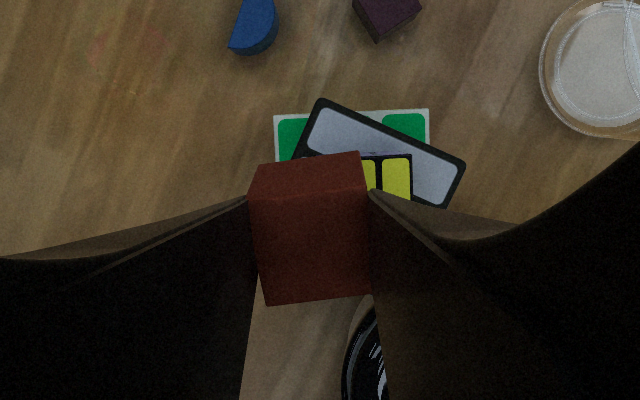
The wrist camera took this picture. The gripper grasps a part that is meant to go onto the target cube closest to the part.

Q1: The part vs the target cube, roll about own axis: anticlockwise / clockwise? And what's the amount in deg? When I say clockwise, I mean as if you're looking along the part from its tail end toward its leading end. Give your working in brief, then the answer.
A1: Across its leading end, its midline runs from (267, 210) to (365, 196)
Matched to the target cube, that would run from (266, 206) to (365, 201)
So it's rolled about 6° anticlockwise
=> 6° anticlockwise
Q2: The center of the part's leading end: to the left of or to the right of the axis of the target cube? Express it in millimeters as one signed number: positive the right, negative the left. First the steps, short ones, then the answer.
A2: Leading end at (316, 203), target cube at (363, 207)
Gap along the axis ≈ 12.6 mm
Pushed straight on, it lands at (317, 197)
Its miss has a component of 45.8 px to the left
Scale that way ≈ 3.54 px/mm
Offset = 45.8 / 3.54 = 12.9 mm
=> -12.9
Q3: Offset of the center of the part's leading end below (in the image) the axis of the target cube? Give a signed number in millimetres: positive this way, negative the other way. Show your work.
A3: Leading end at (316, 203), target cube at (363, 207)
Gap along the axis ≈ 12.6 mm
Pushed straight on, it lands at (317, 197)
Its miss has a component of 9.6 px toward the top of the picture
Scale that way ≈ 3.51 px/mm
Offset = 9.6 / 3.51 = 2.7 mm
=> -2.7
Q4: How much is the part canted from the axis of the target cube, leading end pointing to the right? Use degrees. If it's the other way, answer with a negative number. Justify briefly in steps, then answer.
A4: Leading end at (316, 203)
20 mm back along its center line: (314, 238)
If it were straight, that would be at (313, 216)
The difference has a component of 0.9 px to the right
At about 4.55 px/mm, that's 0.9 / 4.55 = 0.2 mm
Its tail end leans asin(0.2 / 20) = 1° that way, so its leading end points to the left
=> -1
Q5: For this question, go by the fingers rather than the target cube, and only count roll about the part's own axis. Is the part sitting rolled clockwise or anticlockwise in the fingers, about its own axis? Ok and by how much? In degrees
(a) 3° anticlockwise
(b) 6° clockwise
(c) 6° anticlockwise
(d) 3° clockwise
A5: c
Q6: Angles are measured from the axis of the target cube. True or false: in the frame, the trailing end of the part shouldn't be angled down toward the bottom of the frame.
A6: True
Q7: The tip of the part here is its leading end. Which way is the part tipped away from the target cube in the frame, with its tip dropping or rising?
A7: rising
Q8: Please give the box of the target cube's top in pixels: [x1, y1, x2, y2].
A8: [309, 153, 415, 259]
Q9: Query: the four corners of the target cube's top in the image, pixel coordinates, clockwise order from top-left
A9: (309, 159), (412, 153), (415, 254), (315, 259)
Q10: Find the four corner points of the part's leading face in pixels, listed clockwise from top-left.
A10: (257, 163), (359, 149), (371, 241), (276, 253)
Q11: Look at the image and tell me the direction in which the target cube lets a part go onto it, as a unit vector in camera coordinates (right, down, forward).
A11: [0.02, -0.13, 0.99]
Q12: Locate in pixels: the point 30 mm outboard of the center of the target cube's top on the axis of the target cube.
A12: (371, 226)
